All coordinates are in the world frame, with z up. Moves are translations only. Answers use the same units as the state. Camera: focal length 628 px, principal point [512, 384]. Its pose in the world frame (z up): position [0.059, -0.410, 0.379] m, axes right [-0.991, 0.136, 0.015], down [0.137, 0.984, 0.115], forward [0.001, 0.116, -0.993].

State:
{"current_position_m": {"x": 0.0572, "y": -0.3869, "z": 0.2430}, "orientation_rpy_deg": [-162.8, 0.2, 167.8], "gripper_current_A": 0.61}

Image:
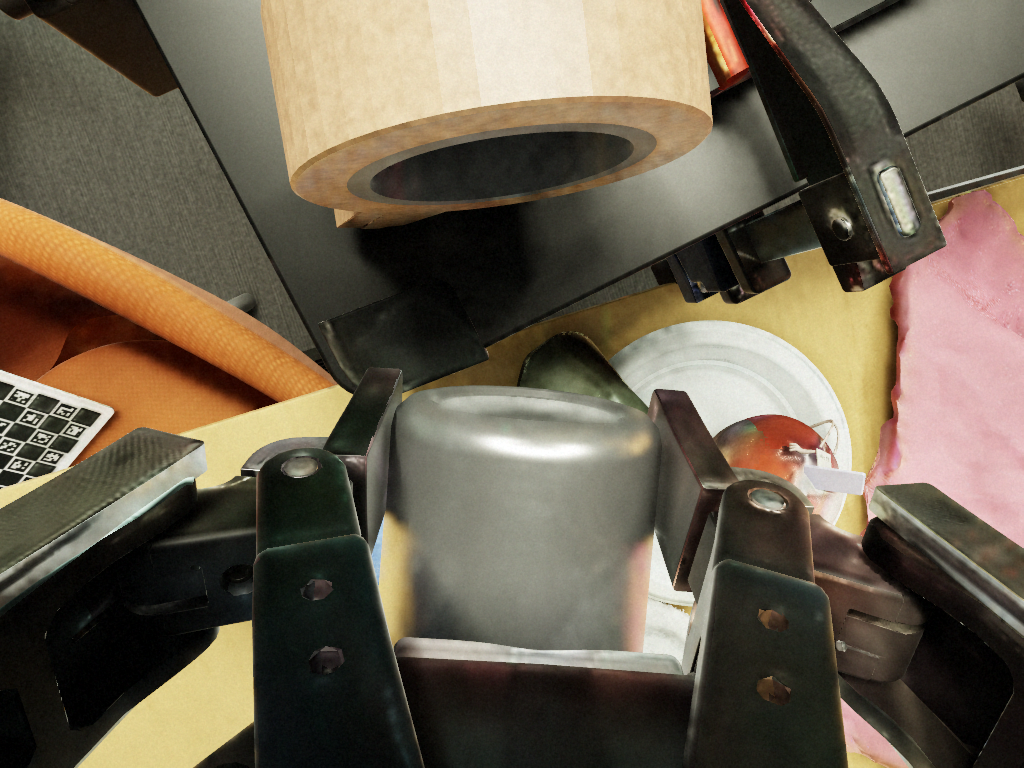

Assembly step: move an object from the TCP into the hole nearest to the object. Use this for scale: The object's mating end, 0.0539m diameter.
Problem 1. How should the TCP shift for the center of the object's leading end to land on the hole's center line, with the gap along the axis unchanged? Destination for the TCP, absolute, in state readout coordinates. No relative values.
{"x": 0.0557, "y": -0.3869, "z": 0.2196}
